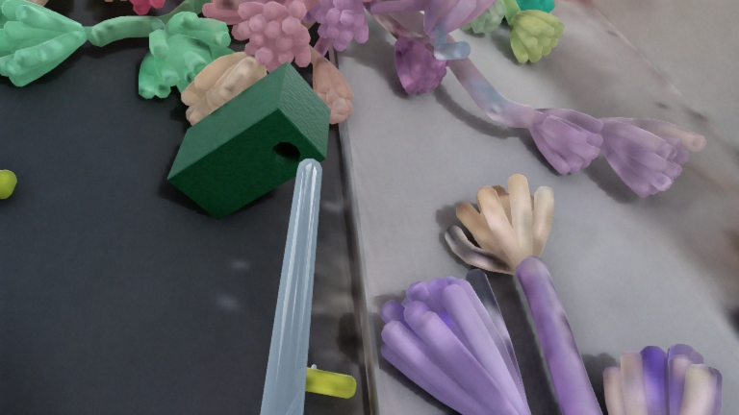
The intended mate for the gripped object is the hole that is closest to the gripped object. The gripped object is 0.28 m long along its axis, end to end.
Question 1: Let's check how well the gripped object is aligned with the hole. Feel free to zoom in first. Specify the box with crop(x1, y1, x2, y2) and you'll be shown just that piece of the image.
crop(250, 130, 390, 270)
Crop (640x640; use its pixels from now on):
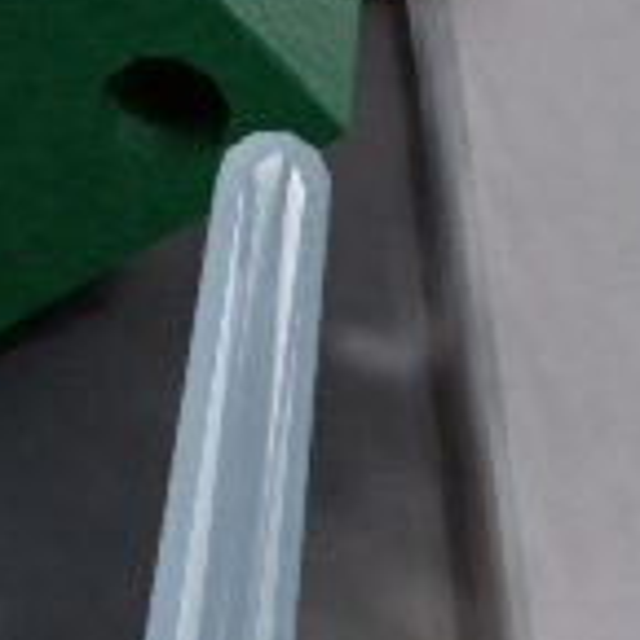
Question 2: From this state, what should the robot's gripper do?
Swing the gripped object's rear end 9° away from the viewer, pivoting on its leading end. Move the gripped object 7 mm to the left and 1 mm toward the viewer. Then push it straight in.
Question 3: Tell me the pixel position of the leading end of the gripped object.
(275, 161)
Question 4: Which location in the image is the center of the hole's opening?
(164, 110)
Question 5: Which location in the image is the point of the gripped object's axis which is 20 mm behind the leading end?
(255, 341)
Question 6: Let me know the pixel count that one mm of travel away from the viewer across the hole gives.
12.7
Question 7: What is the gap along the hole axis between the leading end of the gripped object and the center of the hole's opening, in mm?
2
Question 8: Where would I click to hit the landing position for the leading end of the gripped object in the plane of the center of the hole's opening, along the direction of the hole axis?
(277, 145)
